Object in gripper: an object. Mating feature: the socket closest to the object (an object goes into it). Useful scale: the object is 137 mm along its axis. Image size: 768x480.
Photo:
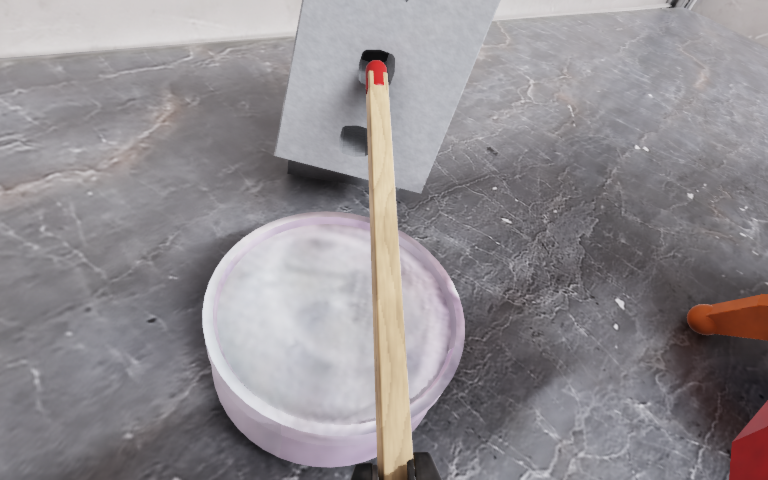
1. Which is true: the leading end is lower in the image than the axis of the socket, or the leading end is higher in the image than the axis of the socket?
Higher
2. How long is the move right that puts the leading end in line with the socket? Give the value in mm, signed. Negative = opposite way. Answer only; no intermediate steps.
0.3
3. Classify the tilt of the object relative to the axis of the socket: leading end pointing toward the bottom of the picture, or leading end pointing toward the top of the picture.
Up
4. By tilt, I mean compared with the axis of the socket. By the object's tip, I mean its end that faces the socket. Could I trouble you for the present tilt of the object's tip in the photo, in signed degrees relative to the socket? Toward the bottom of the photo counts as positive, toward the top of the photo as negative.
-24.1°
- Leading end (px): [375, 64]
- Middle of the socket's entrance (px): [376, 68]
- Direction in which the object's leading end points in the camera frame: [-0.04, -0.87, 0.50]
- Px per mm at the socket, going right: 2.9
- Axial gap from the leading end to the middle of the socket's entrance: 1.5 mm
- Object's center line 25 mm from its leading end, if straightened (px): [377, 87]
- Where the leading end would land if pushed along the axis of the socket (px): [375, 63]
